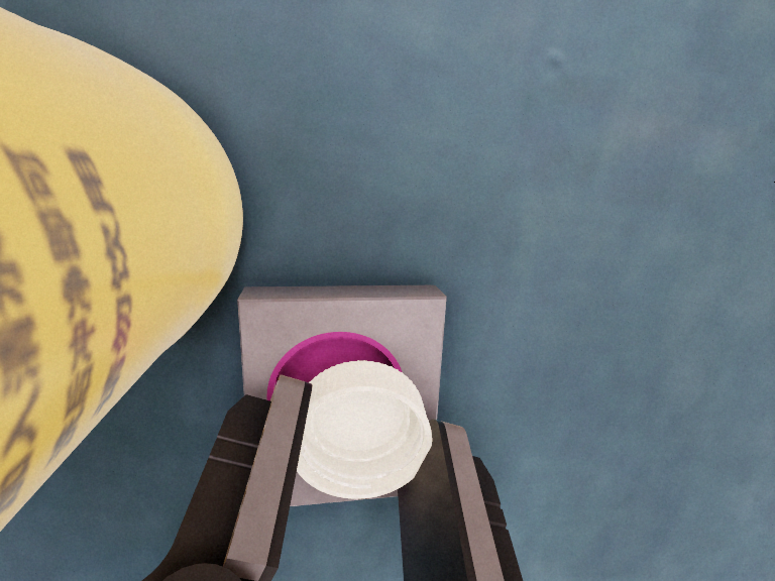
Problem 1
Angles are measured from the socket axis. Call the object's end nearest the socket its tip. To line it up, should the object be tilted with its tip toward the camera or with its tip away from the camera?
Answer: Tilt it 6° with its tip away from the camera.

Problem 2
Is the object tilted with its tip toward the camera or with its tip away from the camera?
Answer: It's tilted 6° with its tip toward the camera.

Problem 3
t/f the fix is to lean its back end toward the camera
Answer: true

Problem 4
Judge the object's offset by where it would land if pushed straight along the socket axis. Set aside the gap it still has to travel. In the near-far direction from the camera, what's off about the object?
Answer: It's too far from the camera.

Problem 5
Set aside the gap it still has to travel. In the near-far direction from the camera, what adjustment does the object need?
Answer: Move it nearer the camera.

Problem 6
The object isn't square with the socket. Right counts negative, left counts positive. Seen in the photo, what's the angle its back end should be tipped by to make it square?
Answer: -5°

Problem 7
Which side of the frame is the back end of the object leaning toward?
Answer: Left

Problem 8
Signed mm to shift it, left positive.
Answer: 4.7 mm
